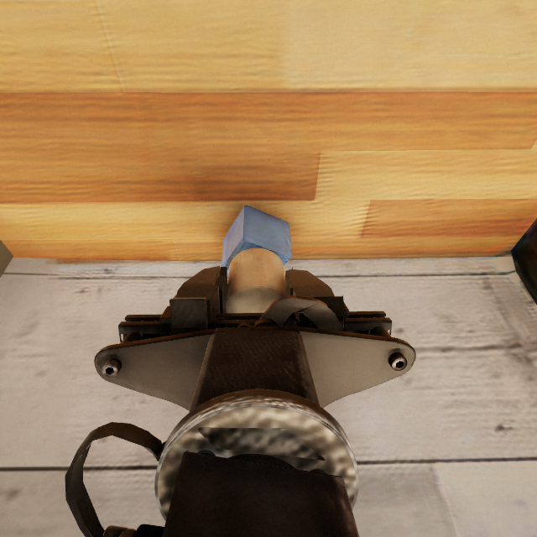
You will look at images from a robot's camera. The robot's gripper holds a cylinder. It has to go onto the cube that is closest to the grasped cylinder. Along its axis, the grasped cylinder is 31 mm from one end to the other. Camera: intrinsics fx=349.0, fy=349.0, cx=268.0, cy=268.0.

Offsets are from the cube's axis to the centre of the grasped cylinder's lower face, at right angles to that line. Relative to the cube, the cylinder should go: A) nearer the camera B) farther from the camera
B

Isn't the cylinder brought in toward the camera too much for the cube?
Yes

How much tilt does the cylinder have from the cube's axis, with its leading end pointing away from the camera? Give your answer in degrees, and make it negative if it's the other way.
+12

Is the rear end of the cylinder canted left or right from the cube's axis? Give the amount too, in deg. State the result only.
0 degrees
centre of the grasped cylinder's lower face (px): (256, 269)
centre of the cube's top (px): (256, 265)
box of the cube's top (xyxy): [221, 239, 292, 287]
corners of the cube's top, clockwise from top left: (243, 239), (292, 257), (266, 287), (221, 272)
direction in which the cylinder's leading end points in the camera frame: [-0.03, -0.61, 0.79]
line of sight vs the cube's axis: 49 degrees
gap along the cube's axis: 7 mm
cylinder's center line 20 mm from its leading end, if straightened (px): (256, 300)
